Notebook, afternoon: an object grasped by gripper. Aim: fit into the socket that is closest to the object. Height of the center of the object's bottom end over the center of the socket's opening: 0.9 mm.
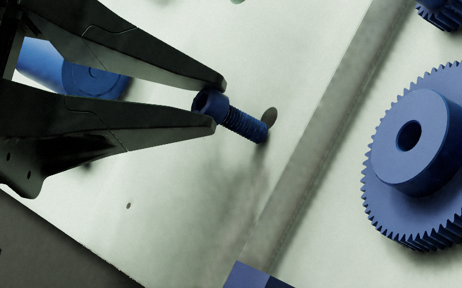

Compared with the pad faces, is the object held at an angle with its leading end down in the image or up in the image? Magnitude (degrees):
down, 4 degrees
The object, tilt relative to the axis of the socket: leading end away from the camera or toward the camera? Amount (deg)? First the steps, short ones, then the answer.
Leading end at (261, 134)
20 mm back along its center line: (218, 111)
If it were straight, that would be at (220, 111)
The difference has a component of 1.3 px away from the camera
At about 1.52 px/mm, that's 1.3 / 1.52 = 0.9 mm
Its rear end leans asin(0.9 / 20) = 3° that way, so its leading end points toward the camera
So: toward, 3 degrees
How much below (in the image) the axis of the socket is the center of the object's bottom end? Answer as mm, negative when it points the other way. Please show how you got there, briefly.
Leading end at (261, 134), socket at (268, 118)
Gap along the axis ≈ 0.9 mm
Pushed straight in, it lands at (263, 135)
Its miss has a component of 16.8 px down in the image
Scale that way ≈ 2.8 px/mm
Offset = 16.8 / 2.8 = 6.0 mm
So: 6.0
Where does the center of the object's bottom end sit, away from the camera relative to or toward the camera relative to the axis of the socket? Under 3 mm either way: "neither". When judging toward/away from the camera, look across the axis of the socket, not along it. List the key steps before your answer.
Leading end at (261, 134), socket at (268, 118)
Gap along the axis ≈ 0.9 mm
Pushed straight in, it lands at (263, 135)
Its miss has a component of 3.8 px toward the camera
Scale that way ≈ 1.56 px/mm
Offset = 3.8 / 1.56 = 2.4 mm
So: neither
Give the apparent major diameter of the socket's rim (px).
25 px
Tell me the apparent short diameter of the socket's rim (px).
14 px
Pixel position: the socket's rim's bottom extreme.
(262, 129)
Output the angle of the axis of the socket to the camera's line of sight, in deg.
56 degrees
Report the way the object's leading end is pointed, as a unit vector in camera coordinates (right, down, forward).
[0.76, 0.40, 0.51]
